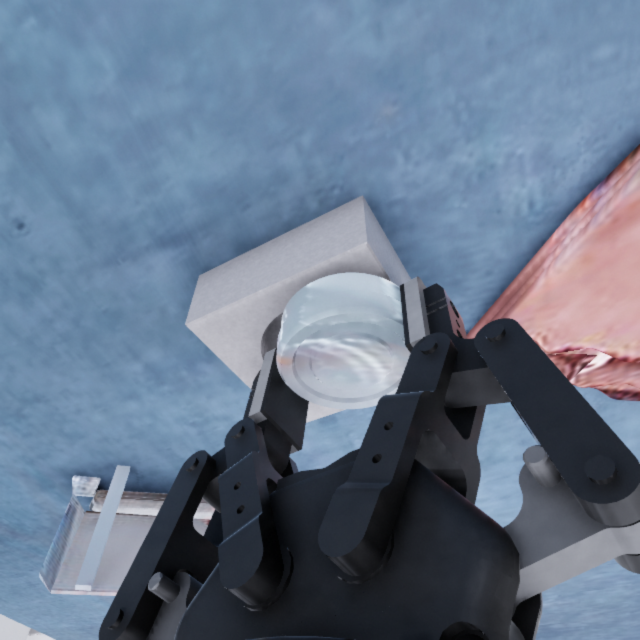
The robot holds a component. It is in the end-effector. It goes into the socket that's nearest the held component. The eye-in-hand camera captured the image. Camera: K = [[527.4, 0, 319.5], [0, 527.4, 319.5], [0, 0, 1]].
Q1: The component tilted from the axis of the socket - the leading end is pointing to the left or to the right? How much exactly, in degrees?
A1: 1° left

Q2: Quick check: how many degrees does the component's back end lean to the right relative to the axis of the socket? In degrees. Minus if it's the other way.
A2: 1

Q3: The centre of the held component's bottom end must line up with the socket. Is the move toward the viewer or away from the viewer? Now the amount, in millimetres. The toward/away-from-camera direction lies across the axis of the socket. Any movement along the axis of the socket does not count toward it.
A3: 17.7 mm away

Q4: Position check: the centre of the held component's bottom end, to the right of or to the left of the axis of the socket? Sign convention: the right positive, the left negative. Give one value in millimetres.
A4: 8.8

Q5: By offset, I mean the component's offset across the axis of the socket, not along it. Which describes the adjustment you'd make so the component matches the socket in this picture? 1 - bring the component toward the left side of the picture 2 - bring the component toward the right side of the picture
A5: 1

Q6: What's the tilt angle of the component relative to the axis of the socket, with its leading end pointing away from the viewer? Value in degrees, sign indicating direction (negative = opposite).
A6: -1

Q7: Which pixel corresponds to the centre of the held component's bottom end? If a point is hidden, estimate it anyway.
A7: (348, 322)

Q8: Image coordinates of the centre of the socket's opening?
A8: (326, 350)

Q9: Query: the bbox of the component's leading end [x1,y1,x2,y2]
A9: [282, 270, 414, 366]

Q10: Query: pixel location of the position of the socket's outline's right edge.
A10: (393, 349)

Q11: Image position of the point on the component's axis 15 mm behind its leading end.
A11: (350, 351)

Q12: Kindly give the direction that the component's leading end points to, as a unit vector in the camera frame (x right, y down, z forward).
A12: [-0.02, -0.69, 0.73]

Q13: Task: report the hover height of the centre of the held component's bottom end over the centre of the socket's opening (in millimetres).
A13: 2.2

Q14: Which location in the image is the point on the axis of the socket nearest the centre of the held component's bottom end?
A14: (326, 354)

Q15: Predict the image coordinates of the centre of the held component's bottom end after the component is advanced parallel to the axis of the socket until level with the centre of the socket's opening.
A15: (348, 318)

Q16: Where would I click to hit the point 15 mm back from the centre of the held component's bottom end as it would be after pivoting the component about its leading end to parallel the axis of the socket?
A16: (349, 350)
